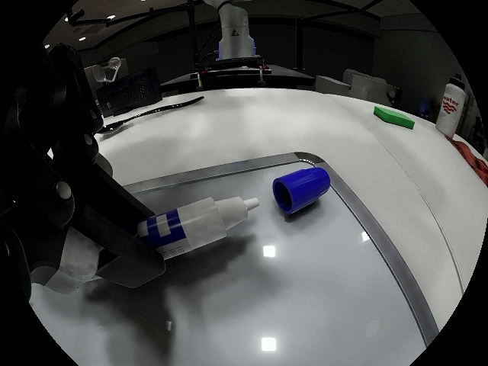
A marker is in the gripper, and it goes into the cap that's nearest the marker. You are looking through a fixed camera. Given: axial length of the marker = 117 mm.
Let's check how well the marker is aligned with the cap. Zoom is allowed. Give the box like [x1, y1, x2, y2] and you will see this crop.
[160, 130, 320, 290]
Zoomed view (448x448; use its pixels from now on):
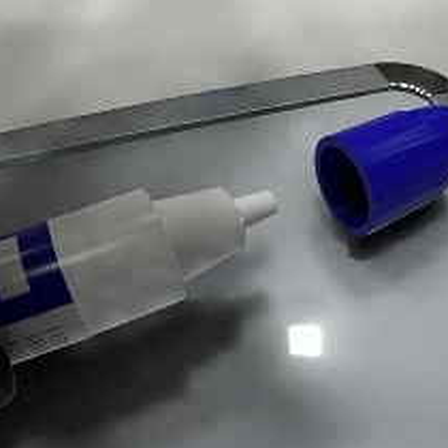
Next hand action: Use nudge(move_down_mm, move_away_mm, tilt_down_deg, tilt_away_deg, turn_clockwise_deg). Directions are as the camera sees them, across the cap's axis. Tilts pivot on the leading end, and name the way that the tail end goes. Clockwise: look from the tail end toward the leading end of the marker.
nudge(2.2, 2.2, 0, 4, 0)
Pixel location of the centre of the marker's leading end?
(270, 201)
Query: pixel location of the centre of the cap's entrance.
(342, 187)
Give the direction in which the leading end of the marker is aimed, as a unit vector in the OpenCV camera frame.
[0.89, -0.30, 0.34]
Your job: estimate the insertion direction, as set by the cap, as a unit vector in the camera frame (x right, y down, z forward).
[0.91, -0.31, 0.27]
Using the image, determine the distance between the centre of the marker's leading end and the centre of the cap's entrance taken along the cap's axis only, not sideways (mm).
14
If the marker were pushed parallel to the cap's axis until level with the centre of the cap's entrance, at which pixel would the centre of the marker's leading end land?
(342, 172)
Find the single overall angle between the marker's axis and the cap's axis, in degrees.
4
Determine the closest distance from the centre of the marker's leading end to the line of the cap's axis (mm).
3
